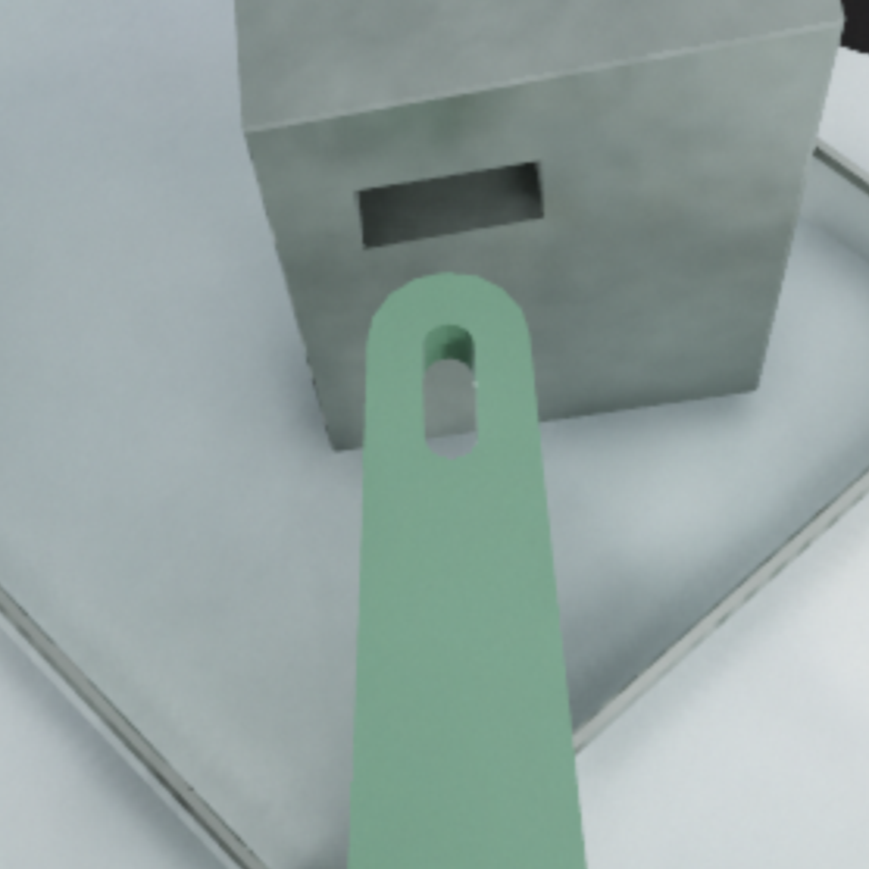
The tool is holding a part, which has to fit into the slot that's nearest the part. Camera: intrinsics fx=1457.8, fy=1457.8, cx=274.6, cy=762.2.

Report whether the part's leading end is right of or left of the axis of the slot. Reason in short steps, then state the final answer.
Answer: Leading end at (445, 291), slot at (449, 205)
Gap along the axis ≈ 15.1 mm
Pushed straight in, it lands at (435, 199)
Its miss has a component of 13.8 px left
Scale that way ≈ 7.34 px/mm
Offset = 13.8 / 7.34 = 1.9 mm
So: Left

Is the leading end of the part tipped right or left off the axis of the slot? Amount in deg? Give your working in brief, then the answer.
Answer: Leading end at (445, 291)
50 mm back along its center line: (457, 631)
If it were straight, that would be at (484, 631)
The difference has a component of 26.6 px left
At about 8.21 px/mm, that's 26.6 / 8.21 = 3.2 mm
Its rear end leans asin(3.2 / 50) = 4° that way, so its leading end points right
So: Right, 4°

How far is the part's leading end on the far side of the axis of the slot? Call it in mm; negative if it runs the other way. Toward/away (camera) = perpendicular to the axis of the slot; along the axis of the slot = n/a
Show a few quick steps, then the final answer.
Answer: Leading end at (445, 291), slot at (449, 205)
Gap along the axis ≈ 15.1 mm
Pushed straight in, it lands at (435, 199)
Its miss has a component of 8.4 px towards the camera
Scale that way ≈ 4.88 px/mm
Offset = 8.4 / 4.88 = 1.7 mm
So: -1.7

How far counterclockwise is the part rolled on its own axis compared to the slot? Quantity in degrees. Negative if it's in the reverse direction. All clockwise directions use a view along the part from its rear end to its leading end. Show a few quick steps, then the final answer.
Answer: Across its leading end, its midline runs from (406, 293) to (485, 289)
Matched to the slot, that would run from (406, 295) to (485, 287)
So it's rolled about 4° clockwise
So: -4

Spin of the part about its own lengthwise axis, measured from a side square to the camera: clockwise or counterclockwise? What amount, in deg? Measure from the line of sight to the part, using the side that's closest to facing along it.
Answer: Clockwise, 2°

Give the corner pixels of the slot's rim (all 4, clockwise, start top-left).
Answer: (352, 191), (543, 158), (543, 219), (363, 249)

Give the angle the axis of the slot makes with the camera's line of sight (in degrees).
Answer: 51°

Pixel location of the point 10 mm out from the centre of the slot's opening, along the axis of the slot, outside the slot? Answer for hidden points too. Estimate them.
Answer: (456, 265)
